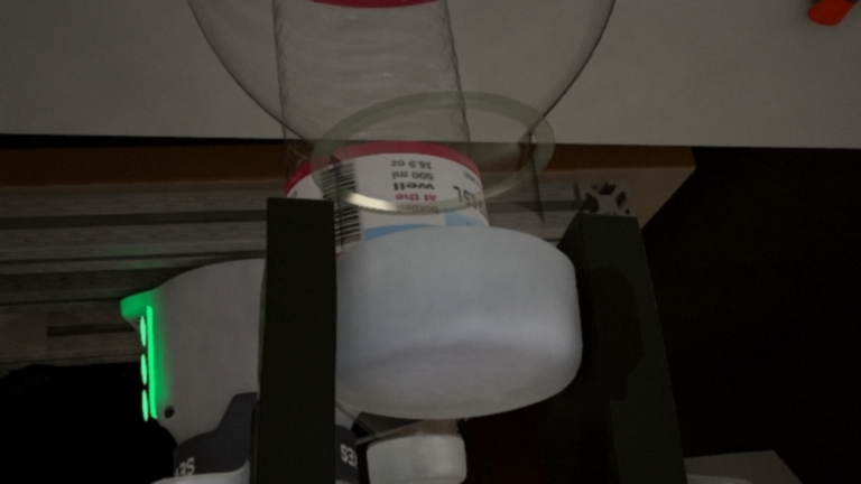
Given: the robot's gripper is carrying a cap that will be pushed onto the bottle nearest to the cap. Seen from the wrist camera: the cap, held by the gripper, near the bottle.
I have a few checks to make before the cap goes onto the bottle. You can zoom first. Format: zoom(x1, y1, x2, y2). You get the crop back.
zoom(240, 84, 640, 484)
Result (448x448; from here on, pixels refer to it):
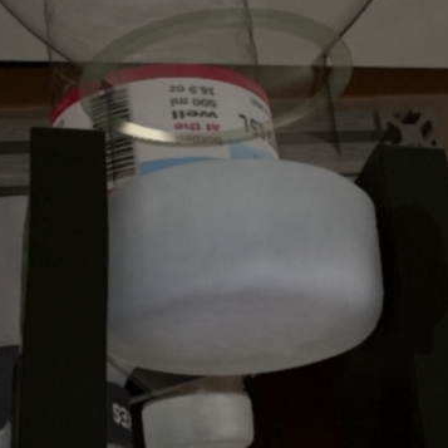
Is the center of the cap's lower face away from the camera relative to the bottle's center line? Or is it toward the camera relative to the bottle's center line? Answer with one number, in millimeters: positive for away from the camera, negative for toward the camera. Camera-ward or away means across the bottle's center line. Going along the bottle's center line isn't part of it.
+2.1
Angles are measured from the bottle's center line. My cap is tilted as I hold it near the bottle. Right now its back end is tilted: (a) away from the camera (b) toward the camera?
b
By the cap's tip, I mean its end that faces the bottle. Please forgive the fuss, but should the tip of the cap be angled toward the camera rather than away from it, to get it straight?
Yes
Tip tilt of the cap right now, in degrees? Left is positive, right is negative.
-3°
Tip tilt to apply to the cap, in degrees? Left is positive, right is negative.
+3°
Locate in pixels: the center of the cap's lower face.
[229, 224]
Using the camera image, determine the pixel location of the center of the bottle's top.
[228, 179]
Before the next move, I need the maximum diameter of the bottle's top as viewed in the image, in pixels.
230 px
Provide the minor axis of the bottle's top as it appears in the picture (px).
89 px
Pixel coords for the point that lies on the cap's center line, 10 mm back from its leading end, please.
[235, 321]
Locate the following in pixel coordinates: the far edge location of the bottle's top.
[232, 219]
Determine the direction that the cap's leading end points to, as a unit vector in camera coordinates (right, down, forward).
[-0.05, -0.89, 0.46]
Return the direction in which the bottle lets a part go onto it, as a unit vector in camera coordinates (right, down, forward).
[-0.11, -0.91, 0.39]
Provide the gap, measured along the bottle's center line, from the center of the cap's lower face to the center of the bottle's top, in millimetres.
3.8 mm
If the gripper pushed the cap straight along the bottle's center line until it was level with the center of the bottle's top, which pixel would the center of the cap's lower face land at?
[225, 188]
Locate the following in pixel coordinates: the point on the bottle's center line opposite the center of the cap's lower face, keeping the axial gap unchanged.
[232, 216]
